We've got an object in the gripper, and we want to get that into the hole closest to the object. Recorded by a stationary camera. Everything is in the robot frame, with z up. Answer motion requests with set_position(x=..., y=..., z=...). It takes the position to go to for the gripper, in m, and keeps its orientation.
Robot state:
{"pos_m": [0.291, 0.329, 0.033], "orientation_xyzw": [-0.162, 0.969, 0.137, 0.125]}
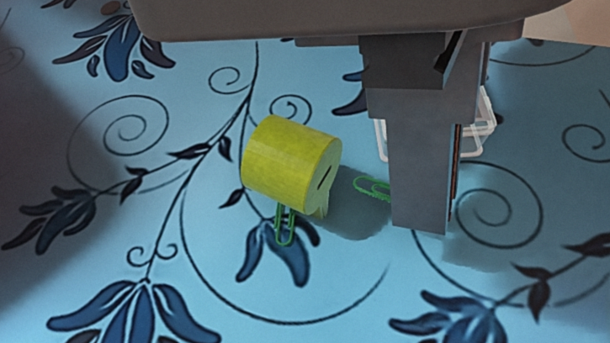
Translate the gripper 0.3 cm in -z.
set_position(x=0.291, y=0.329, z=0.030)
